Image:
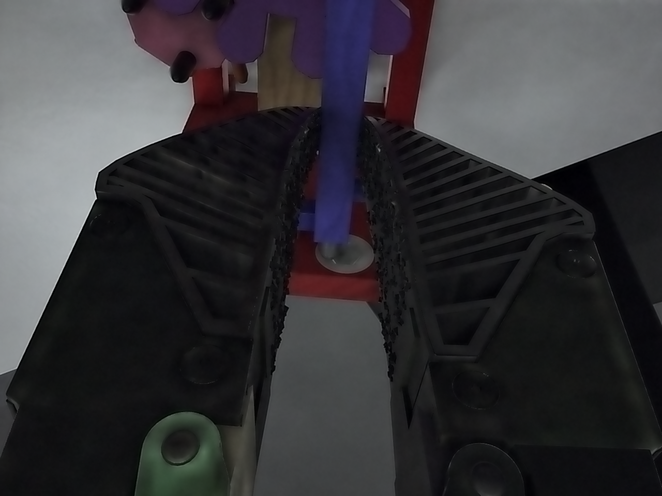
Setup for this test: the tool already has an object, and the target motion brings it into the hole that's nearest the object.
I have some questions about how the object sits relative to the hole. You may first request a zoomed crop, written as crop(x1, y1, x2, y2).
crop(240, 140, 410, 310)
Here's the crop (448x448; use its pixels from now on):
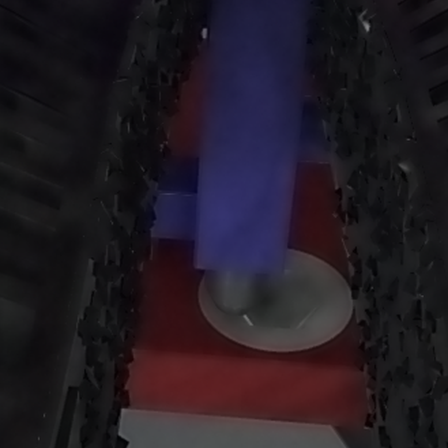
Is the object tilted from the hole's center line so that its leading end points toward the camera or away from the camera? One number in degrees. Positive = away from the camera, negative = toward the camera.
5
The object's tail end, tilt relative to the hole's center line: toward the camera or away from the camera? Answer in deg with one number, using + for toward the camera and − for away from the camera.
5
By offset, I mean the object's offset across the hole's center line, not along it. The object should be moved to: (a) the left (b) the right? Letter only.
b
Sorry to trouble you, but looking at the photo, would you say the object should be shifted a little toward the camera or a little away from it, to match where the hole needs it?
away
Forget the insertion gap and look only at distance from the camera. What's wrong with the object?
Too close to the camera.
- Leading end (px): (235, 301)
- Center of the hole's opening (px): (275, 299)
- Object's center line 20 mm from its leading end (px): (248, 142)
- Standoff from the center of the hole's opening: 3.3 mm
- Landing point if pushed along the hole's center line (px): (233, 327)
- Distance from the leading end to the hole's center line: 5.8 mm
